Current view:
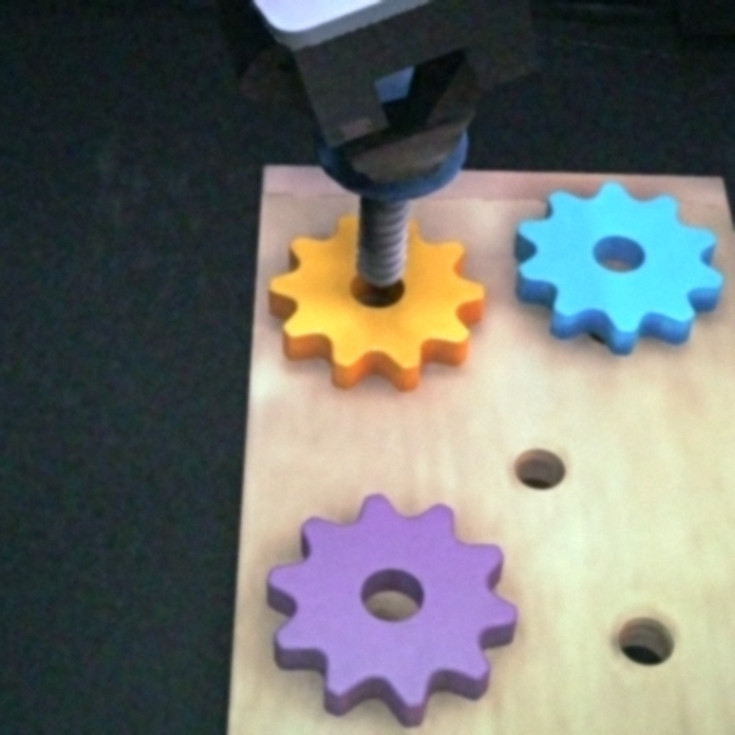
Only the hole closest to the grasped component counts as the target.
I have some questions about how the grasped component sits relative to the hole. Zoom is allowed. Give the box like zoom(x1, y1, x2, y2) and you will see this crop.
zoom(290, 80, 560, 350)
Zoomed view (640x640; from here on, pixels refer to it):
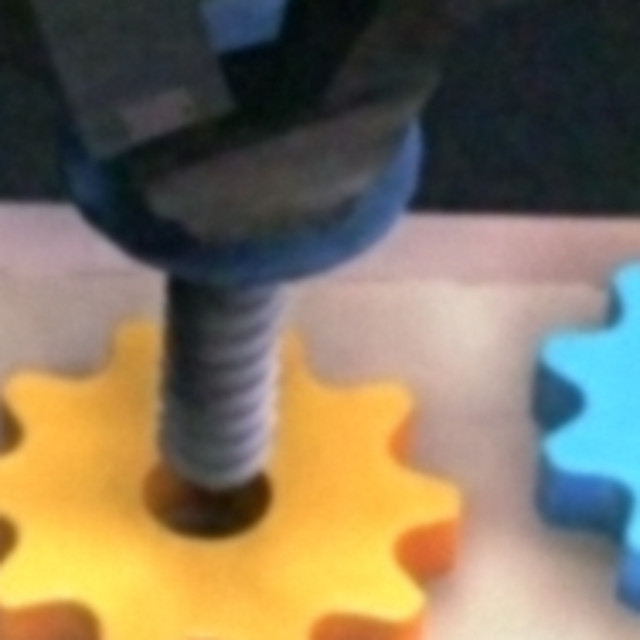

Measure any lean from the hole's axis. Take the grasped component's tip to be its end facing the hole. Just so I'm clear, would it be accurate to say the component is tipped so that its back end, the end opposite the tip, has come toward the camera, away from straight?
Yes

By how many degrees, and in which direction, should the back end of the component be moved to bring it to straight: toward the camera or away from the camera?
7°, away from the camera

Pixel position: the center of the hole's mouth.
[206, 492]

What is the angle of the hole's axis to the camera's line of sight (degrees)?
44 degrees

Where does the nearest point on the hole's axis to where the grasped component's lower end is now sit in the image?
[209, 449]

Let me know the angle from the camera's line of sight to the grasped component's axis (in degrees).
38 degrees

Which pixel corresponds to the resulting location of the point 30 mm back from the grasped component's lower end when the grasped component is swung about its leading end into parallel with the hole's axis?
[222, 233]

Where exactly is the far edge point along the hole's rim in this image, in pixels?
[209, 446]

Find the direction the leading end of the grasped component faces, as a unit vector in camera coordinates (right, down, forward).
[-0.04, 0.57, 0.82]

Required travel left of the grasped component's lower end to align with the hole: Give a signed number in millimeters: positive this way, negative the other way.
0

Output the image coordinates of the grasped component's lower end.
[210, 451]

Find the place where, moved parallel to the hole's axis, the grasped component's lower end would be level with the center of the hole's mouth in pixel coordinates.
[208, 494]

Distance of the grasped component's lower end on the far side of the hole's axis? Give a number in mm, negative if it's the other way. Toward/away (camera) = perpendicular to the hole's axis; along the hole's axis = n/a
0

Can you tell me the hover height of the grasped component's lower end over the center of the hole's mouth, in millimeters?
6 mm

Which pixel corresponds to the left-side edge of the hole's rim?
[142, 488]

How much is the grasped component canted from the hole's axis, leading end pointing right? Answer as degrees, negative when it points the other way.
-1

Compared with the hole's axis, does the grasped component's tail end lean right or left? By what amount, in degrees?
right, 1 degree
